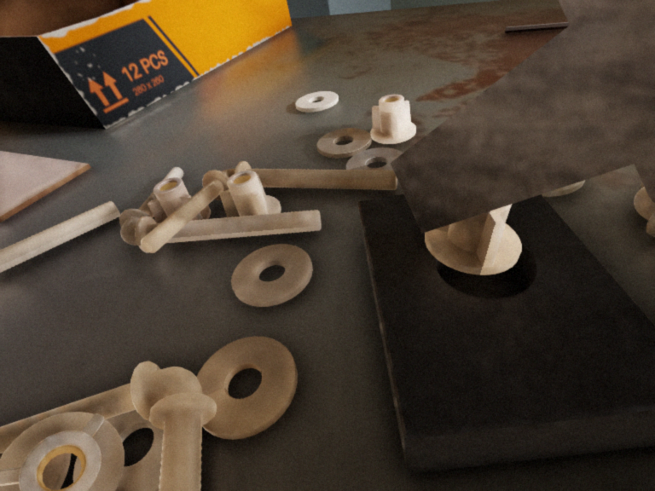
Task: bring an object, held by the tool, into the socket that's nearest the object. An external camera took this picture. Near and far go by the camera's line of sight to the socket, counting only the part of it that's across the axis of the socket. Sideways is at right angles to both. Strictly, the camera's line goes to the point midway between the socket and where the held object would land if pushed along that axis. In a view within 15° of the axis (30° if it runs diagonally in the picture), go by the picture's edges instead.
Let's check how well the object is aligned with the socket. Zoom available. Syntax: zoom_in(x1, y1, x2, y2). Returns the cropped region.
zoom_in(360, 180, 560, 380)
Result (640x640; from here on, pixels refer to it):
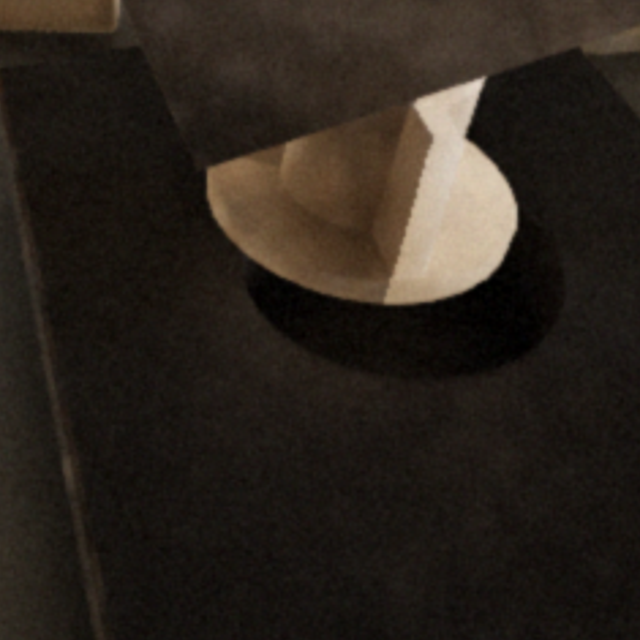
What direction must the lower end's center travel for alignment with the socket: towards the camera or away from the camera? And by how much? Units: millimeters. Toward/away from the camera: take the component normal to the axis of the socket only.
2 mm towards
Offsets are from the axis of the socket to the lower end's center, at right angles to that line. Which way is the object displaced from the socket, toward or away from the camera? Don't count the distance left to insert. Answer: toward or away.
away
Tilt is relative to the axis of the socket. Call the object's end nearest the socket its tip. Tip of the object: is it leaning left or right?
Left.
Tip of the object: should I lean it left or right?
Right.
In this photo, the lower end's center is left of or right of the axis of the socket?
Left
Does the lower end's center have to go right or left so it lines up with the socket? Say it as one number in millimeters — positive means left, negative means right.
-4
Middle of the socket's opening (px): (397, 264)
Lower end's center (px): (353, 203)
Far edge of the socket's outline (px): (406, 169)
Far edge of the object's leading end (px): (364, 121)
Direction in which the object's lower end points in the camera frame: [0.02, 0.75, 0.66]
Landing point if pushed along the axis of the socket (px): (349, 240)
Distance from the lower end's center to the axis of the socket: 5 mm
